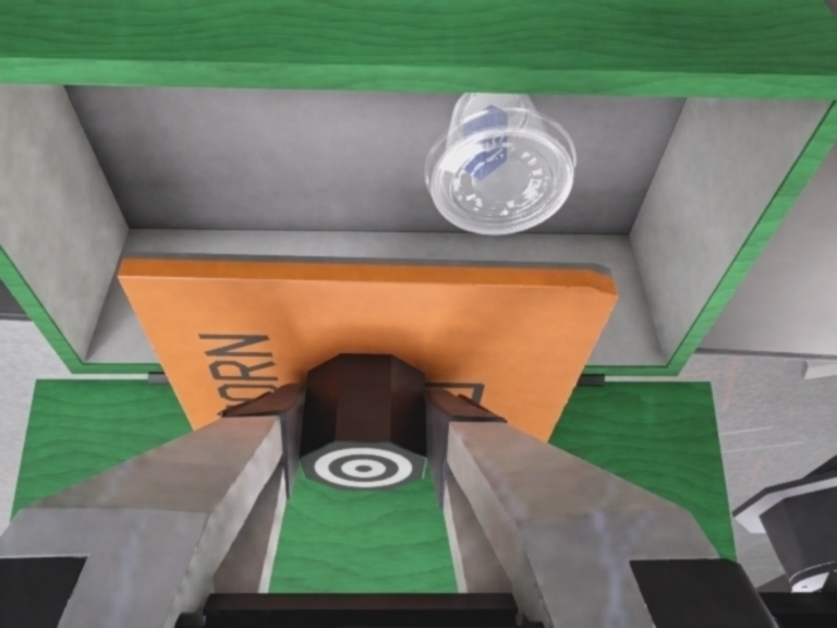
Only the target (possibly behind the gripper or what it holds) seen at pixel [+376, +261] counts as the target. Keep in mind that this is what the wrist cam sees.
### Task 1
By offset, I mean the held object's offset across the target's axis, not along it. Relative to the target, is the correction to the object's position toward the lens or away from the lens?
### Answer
Toward the lens
